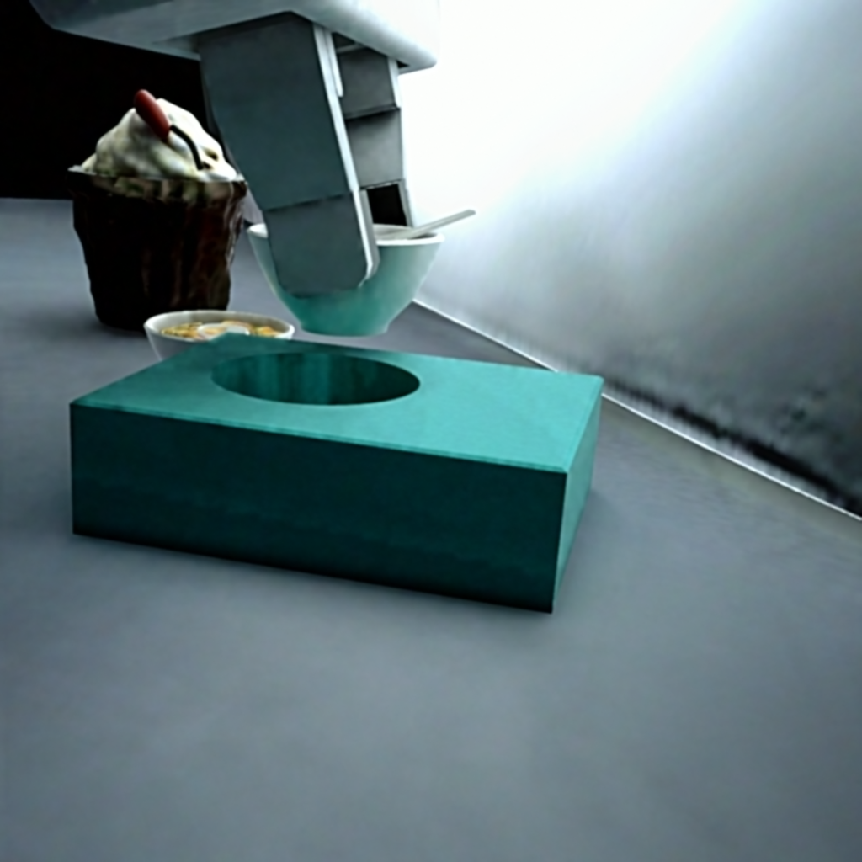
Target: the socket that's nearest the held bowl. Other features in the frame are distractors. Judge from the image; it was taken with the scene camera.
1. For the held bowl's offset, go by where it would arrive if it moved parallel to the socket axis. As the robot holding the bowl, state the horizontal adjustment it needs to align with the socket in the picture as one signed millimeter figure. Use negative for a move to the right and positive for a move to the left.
+5.4 mm

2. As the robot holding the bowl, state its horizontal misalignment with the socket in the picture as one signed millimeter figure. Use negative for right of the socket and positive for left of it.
-5.4 mm

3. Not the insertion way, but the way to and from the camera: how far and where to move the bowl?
27.5 mm closer to the camera
